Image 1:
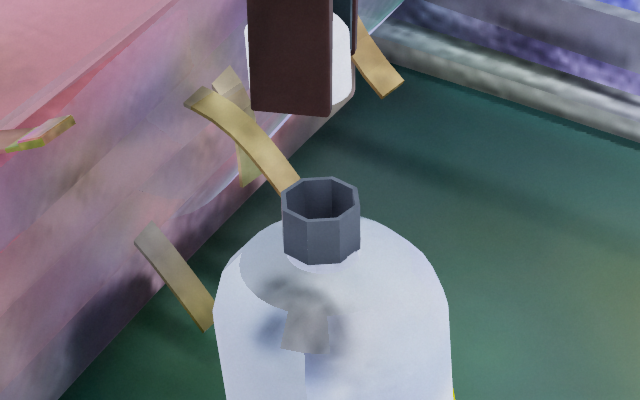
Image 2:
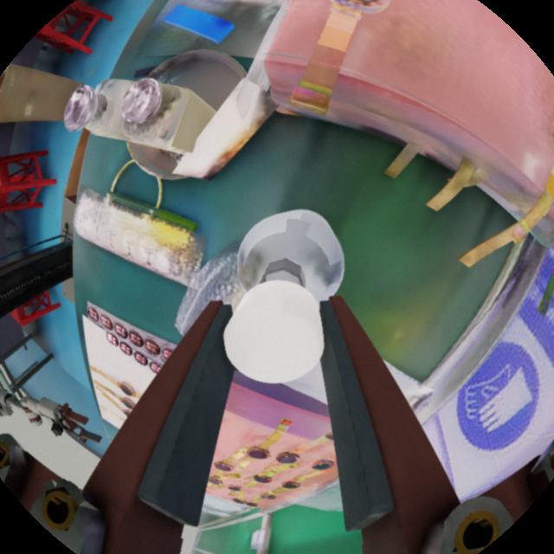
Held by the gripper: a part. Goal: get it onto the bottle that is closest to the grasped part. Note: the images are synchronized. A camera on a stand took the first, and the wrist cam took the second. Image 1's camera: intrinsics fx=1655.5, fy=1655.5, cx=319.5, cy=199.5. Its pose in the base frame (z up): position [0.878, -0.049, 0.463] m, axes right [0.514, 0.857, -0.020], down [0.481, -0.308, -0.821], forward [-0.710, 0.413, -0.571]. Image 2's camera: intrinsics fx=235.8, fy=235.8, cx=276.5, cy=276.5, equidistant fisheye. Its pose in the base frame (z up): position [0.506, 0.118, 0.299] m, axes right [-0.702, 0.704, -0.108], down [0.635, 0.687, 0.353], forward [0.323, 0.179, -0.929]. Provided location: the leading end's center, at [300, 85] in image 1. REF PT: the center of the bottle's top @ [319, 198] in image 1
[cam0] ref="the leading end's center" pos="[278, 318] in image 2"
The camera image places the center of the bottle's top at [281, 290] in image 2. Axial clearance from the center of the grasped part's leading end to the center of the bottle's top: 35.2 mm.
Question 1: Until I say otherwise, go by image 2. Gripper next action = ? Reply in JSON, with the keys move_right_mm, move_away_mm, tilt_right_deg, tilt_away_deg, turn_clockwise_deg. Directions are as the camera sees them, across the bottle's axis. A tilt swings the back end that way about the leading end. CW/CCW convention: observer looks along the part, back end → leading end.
{"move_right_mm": -1.1, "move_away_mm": 5.6, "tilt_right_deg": -4, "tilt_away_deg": 0, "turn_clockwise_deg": 0}
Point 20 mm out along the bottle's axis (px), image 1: [318, 139]
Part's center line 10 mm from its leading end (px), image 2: [277, 335]
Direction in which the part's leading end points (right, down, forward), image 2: [0.04, -0.37, 0.93]
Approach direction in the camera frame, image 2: [0.11, -0.35, 0.93]
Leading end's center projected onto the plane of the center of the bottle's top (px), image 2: [286, 280]
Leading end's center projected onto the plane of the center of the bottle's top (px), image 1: [303, 192]

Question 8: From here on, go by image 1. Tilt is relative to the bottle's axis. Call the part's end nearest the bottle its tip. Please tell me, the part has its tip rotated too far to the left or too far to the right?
Too far to the left.
